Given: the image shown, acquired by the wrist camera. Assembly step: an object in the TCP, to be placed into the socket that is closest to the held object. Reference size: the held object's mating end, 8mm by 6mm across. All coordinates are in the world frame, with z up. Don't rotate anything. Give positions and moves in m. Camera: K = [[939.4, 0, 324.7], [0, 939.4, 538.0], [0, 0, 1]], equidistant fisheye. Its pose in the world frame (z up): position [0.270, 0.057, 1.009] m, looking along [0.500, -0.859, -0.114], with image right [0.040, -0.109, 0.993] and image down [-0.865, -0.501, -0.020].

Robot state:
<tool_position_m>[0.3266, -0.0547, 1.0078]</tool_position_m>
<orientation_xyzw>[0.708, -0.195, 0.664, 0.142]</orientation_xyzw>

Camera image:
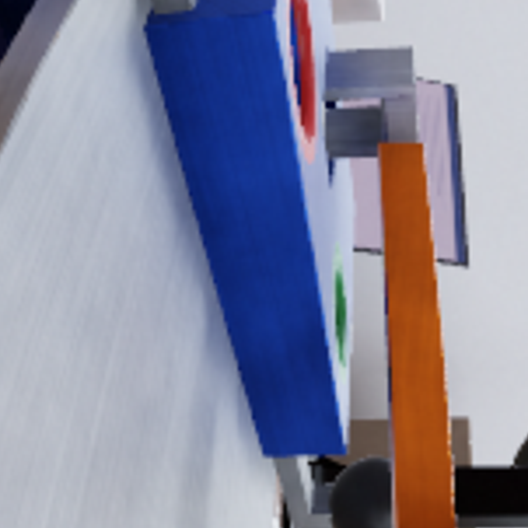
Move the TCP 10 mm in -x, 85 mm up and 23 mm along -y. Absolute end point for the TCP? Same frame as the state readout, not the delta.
[0.3166, -0.0777, 1.0928]

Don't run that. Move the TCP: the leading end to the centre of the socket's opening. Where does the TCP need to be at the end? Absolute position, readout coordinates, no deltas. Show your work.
Now at [0.3266, -0.0547, 1.0078]
Move by [0.0052, 0.0028, -0.0087]
x: 0.3266 + 0.0052 = 0.3318
y: -0.0547 + 0.0028 = -0.0519
z: 1.0078 - 0.0087 = 0.9991
So: [0.3318, -0.0519, 0.9991]
